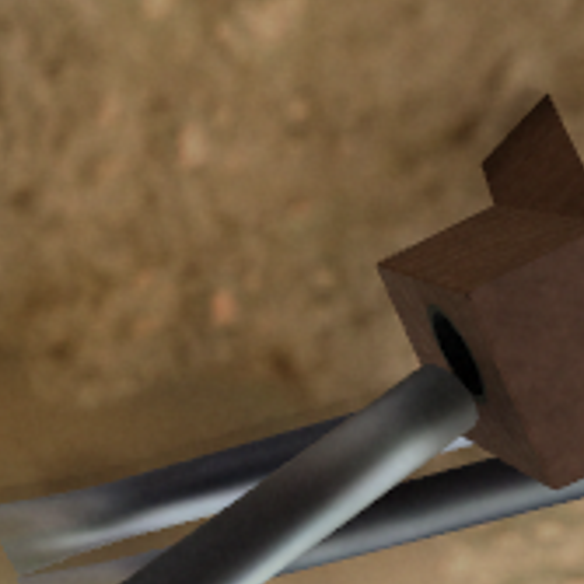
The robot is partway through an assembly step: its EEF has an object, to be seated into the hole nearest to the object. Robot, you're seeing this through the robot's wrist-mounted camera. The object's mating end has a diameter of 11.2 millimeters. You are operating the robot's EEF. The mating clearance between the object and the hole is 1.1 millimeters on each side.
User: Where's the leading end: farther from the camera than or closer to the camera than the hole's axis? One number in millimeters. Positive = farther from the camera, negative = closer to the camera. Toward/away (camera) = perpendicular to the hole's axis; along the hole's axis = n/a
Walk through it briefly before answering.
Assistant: Leading end at [446, 397], hole at [456, 354]
Gap along the axis ≈ 4.2 mm
Pushed straight in, it lands at [473, 383]
Its miss has a component of 0.7 px closer to the camera
Scale that way ≈ 1.74 px/mm
Offset = 0.7 / 1.74 = 0.4 mm
Answer: -0.4
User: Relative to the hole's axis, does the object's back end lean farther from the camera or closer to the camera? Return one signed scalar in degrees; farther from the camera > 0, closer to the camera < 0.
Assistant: -19
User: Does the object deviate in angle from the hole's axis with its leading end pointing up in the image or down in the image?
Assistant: up
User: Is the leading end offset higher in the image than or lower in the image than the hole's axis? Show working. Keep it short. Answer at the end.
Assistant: Leading end at [446, 397], hole at [456, 354]
Gap along the axis ≈ 4.2 mm
Pushed straight in, it lands at [473, 383]
Its miss has a component of 34.2 px down in the image
Scale that way ≈ 7.09 px/mm
Offset = 34.2 / 7.09 = 4.8 mm
Answer: lower
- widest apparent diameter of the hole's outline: 95 px
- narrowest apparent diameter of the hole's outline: 23 px
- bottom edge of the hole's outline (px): [480, 396]
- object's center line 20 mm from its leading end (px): [341, 473]
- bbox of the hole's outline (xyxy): [432, 312, 482, 395]
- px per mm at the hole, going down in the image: 7.1
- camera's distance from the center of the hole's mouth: 22.8 cm
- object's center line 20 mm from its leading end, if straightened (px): [316, 458]
